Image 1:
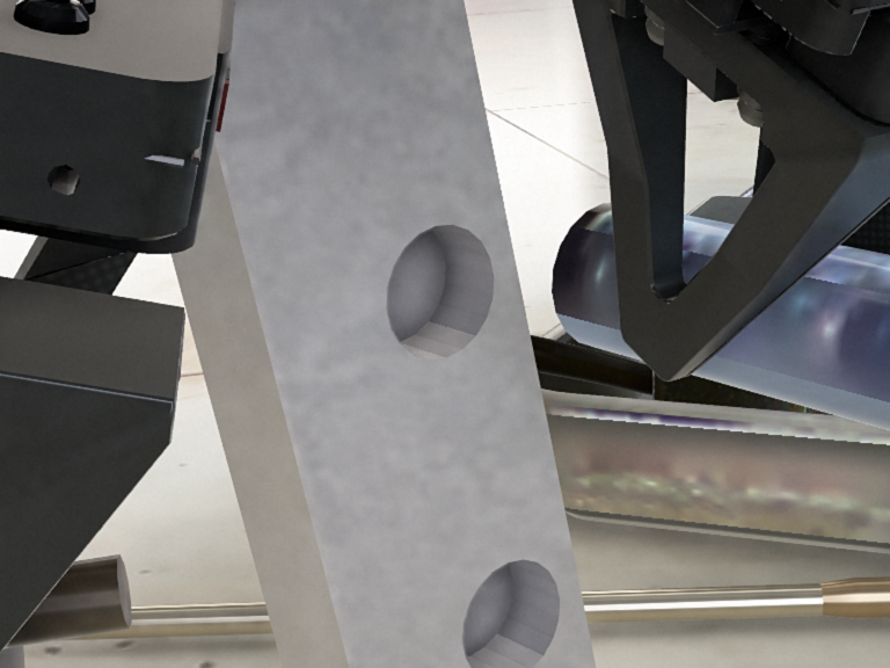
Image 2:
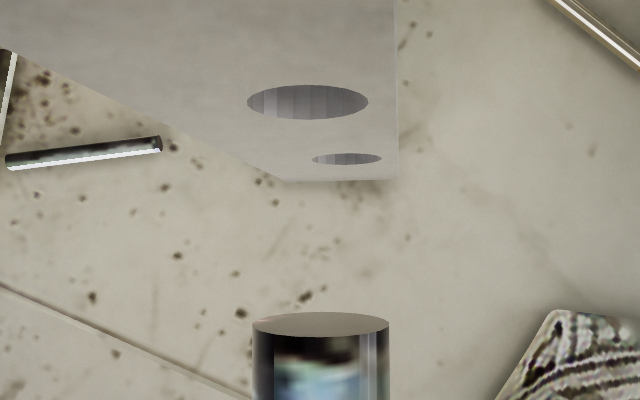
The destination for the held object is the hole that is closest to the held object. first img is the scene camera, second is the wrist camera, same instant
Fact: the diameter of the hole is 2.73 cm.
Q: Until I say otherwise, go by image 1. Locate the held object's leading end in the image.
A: (607, 274)
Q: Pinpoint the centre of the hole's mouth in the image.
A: (441, 292)
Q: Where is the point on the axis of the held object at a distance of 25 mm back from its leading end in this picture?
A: (705, 298)
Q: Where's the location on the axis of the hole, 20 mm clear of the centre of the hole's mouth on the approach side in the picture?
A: (505, 310)
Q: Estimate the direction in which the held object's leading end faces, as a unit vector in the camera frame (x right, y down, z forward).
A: [-0.62, -0.18, 0.77]
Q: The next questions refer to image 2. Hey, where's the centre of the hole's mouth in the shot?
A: (307, 104)
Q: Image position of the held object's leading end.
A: (320, 322)
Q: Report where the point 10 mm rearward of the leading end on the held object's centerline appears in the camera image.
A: (320, 375)
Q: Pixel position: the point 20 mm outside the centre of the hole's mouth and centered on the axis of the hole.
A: (308, 191)
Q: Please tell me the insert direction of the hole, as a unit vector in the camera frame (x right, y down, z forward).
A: [-0.01, -1.00, 0.08]
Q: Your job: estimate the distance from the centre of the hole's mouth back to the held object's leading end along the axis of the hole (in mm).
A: 47 mm
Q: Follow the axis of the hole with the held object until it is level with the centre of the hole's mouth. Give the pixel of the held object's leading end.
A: (318, 88)
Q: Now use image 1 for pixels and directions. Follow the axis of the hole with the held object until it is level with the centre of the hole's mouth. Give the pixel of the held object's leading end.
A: (447, 235)
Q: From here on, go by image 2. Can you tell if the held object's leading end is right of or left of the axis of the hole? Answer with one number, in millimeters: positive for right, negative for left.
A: 2
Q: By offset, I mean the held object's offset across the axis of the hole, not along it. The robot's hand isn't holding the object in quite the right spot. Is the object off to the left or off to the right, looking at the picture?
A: It's off to the right.
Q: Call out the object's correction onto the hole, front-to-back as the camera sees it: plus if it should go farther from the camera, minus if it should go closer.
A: +11 mm
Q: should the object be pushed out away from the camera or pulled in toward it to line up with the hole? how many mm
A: pushed out away from the camera, 11 mm
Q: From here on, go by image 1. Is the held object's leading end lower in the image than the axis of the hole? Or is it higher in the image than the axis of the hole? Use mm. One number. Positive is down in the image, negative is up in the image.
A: -11
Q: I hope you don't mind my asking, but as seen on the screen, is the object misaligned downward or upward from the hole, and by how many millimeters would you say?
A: Upward, 11 mm
